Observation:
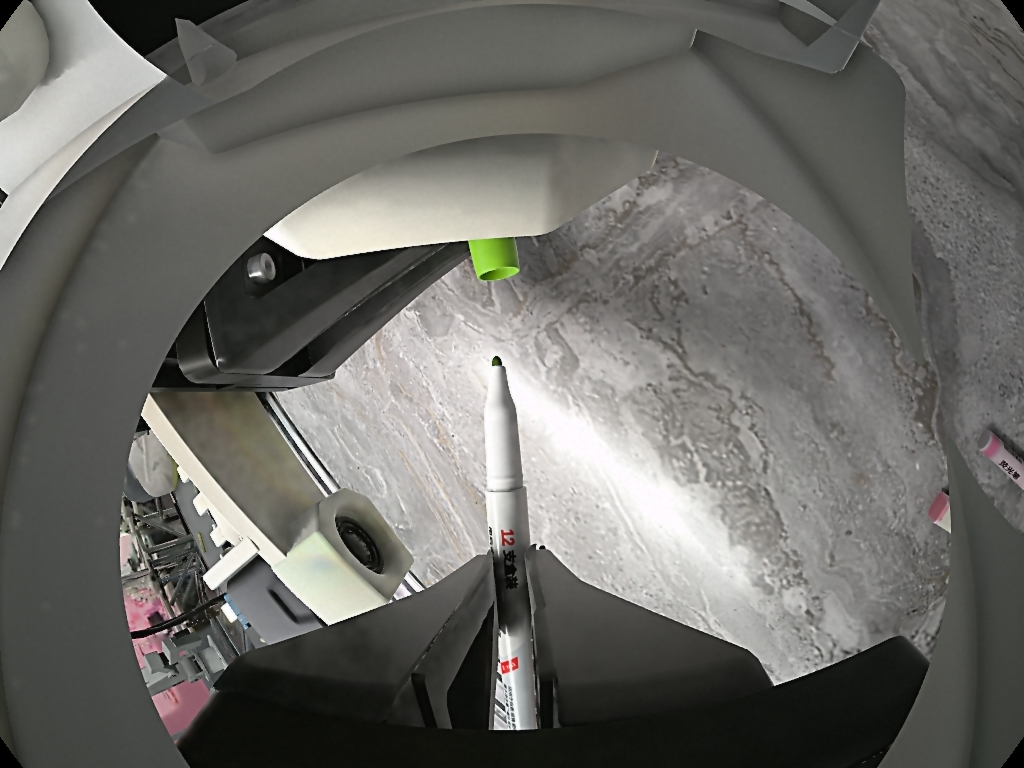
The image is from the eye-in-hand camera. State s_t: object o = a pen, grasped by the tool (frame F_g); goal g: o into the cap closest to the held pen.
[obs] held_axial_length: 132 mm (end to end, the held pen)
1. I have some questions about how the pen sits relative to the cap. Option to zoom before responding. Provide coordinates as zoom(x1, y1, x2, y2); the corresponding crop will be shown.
zoom(370, 200, 640, 470)
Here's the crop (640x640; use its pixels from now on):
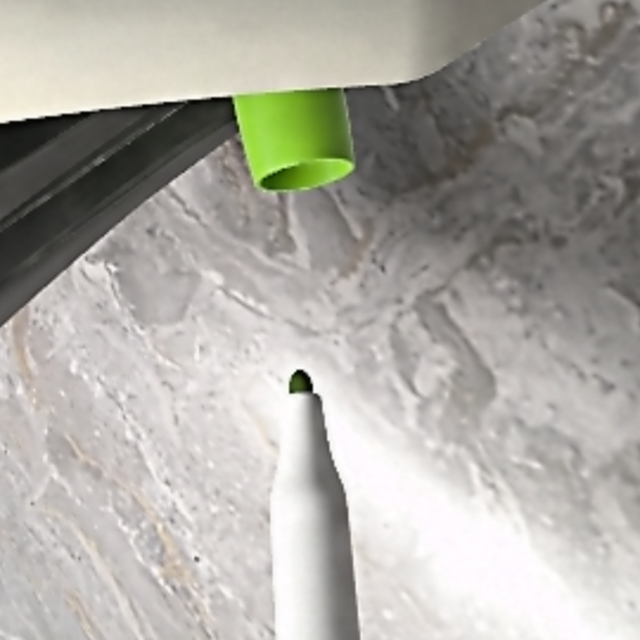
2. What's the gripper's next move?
Tilt the pen's rear end 7 deg right and 4 deg away from the camera, pivoting on its leading end. Move the pen 4.6 mm right. Then guide it straight in.
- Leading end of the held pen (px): (299, 369)
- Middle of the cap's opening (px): (305, 175)
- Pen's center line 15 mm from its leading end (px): (309, 514)
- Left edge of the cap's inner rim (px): (260, 184)
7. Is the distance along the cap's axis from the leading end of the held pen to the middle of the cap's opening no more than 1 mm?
No
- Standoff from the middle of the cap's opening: 20.2 mm
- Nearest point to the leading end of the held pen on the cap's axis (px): (343, 360)
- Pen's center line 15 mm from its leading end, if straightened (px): (328, 511)
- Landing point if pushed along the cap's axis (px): (262, 183)
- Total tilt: 9 deg
